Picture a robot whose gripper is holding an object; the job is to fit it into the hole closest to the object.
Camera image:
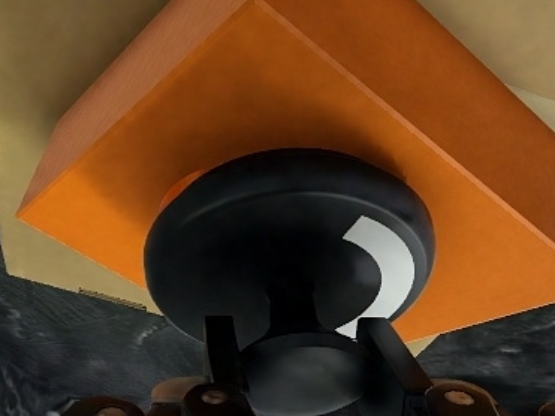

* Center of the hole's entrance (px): [279, 245]
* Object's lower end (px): [283, 240]
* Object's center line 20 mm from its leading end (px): [291, 300]
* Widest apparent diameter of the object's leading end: 251 px
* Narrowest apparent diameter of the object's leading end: 161 px
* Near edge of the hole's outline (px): [294, 162]
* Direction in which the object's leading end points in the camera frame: [0.00, -0.76, 0.64]
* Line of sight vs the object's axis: 50°
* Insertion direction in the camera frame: [0.22, -0.82, 0.53]
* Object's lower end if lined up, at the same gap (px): [274, 274]

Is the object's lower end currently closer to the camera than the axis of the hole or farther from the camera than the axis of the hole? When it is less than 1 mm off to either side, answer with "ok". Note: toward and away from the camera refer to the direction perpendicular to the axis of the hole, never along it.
Closer

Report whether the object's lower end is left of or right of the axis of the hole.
Right

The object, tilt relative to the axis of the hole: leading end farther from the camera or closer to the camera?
Farther

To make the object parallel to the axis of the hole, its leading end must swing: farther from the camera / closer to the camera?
Closer

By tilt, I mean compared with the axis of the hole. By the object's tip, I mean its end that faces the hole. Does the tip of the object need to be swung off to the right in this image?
Yes.
